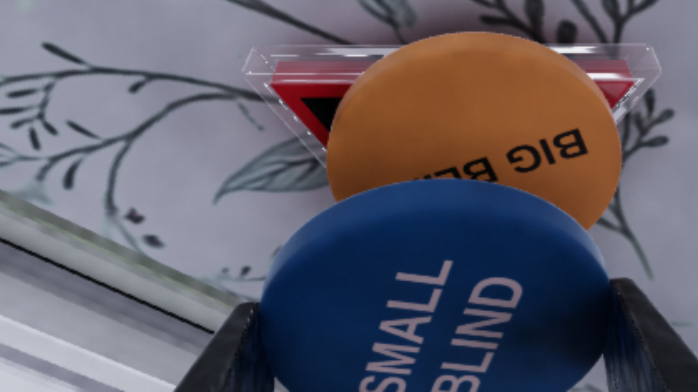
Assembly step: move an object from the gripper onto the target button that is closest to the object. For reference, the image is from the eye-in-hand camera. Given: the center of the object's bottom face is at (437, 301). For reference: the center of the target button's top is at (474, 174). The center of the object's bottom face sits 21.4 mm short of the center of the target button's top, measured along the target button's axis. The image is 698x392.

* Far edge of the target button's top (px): (472, 275)
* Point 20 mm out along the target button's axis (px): (476, 271)
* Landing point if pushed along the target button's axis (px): (440, 195)
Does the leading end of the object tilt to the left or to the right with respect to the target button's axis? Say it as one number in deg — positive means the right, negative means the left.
-3.5
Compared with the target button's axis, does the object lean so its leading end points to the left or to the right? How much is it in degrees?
Left, 3.5°
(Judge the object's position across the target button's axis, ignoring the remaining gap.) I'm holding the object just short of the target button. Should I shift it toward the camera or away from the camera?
I should shift it toward the camera.
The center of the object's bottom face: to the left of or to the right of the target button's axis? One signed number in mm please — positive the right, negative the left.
-5.6
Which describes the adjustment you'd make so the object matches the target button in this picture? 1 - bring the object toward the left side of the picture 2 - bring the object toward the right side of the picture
2
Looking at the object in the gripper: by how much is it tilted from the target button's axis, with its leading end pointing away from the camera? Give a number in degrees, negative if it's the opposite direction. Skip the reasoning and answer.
-0.4
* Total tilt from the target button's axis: 3.6°
